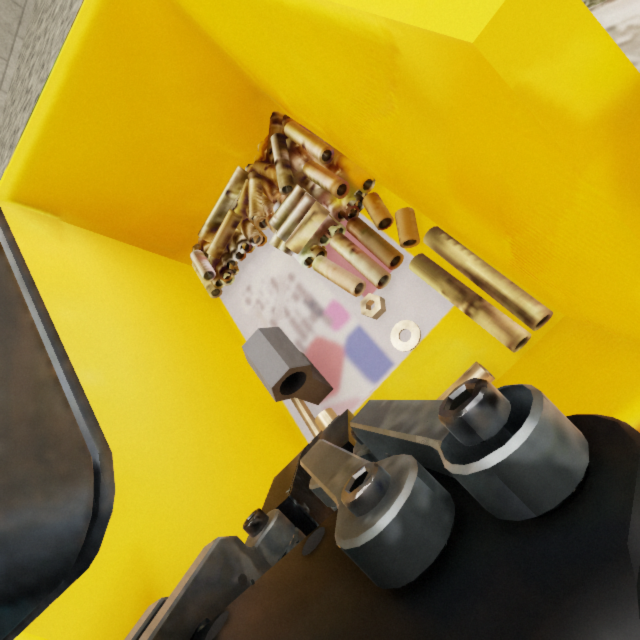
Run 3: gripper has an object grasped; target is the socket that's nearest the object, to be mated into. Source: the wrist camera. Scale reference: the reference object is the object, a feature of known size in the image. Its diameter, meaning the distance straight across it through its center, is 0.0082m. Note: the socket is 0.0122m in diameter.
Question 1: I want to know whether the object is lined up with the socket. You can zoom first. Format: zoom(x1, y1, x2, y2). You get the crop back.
zoom(250, 360, 350, 460)
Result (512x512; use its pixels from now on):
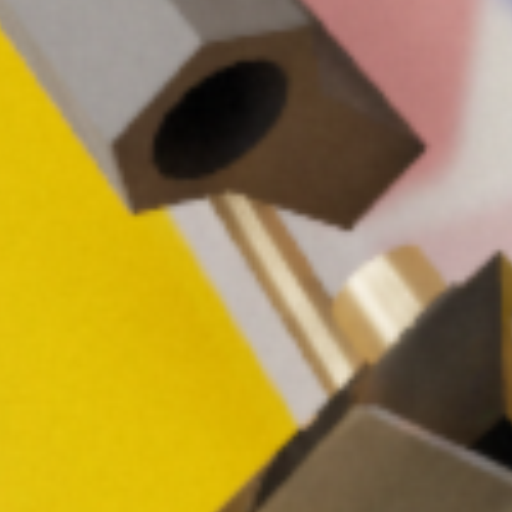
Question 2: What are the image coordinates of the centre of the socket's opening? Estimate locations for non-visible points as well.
(221, 120)
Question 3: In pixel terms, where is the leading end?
(376, 282)
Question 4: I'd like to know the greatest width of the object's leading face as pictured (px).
110
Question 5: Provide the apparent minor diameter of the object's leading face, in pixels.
39
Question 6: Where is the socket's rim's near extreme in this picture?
(193, 85)
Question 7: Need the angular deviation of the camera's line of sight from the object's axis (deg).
70
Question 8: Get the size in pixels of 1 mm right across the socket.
13.1
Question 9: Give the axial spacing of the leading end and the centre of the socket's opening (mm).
14.9
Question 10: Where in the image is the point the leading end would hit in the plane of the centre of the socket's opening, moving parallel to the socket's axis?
(271, 148)
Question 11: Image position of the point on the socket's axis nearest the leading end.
(327, 258)
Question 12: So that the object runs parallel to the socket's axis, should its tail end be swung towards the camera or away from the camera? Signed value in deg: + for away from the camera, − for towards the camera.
-5
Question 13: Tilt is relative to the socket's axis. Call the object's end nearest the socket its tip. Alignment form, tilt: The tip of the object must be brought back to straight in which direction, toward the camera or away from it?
The tip must be brought back 5° away from the camera.
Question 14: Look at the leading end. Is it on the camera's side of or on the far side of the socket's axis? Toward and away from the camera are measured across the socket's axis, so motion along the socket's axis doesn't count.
Far side
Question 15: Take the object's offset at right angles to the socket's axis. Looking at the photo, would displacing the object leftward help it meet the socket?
Yes
